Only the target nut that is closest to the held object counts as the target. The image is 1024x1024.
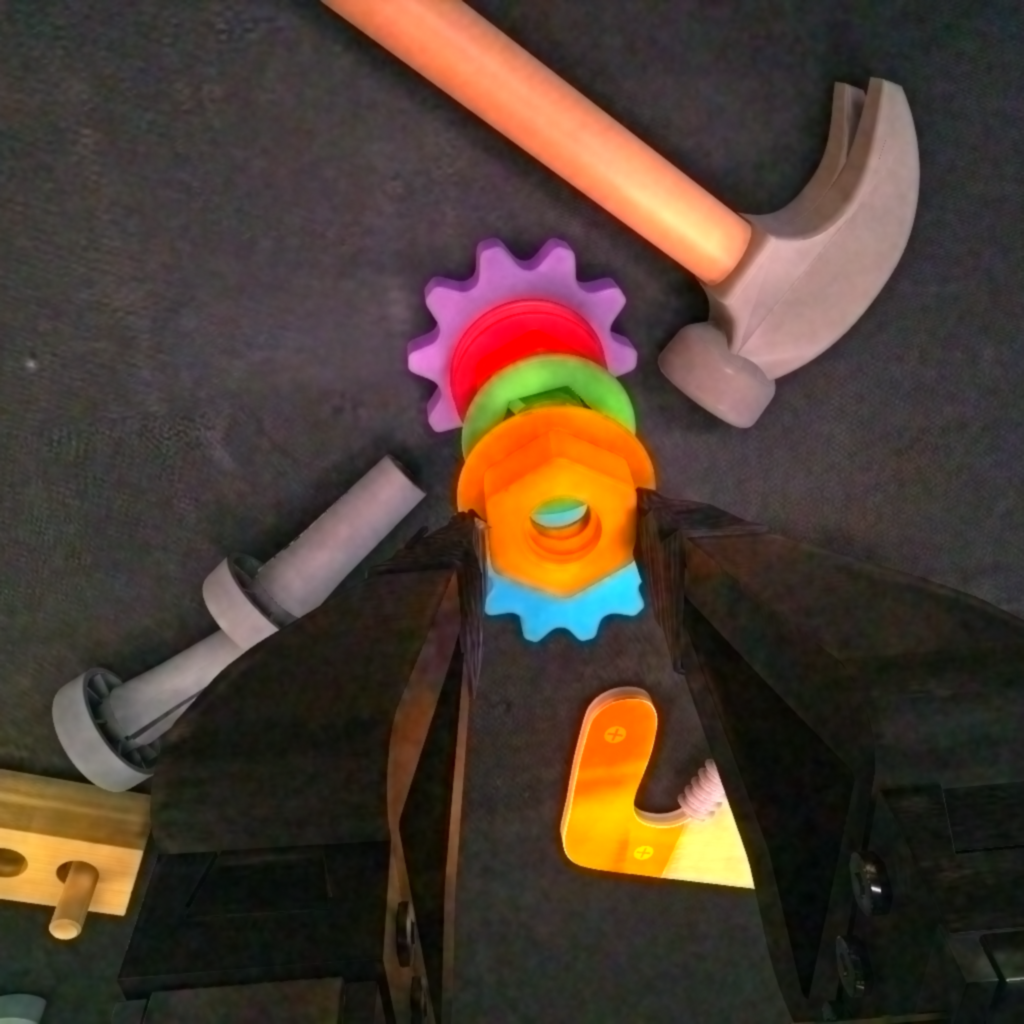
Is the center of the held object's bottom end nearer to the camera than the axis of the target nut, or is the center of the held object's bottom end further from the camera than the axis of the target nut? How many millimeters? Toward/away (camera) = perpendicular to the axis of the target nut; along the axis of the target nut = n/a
1 mm nearer
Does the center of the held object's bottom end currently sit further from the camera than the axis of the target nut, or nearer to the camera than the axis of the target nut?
nearer
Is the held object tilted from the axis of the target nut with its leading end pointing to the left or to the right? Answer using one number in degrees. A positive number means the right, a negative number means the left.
4
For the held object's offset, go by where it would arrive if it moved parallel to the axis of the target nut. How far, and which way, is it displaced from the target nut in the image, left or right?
2 mm left
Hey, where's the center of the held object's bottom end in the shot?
[556, 494]
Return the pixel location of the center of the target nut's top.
[550, 439]
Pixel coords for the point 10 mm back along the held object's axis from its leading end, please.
[561, 524]
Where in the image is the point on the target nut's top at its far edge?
[574, 511]
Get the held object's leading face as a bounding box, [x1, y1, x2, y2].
[457, 403, 653, 575]
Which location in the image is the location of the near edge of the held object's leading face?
[526, 408]
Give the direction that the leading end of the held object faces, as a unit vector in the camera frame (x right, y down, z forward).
[-0.04, -0.52, 0.86]
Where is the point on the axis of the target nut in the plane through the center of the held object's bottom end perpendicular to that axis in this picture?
[569, 493]
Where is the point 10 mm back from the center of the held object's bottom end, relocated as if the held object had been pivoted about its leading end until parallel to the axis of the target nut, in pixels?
[565, 523]
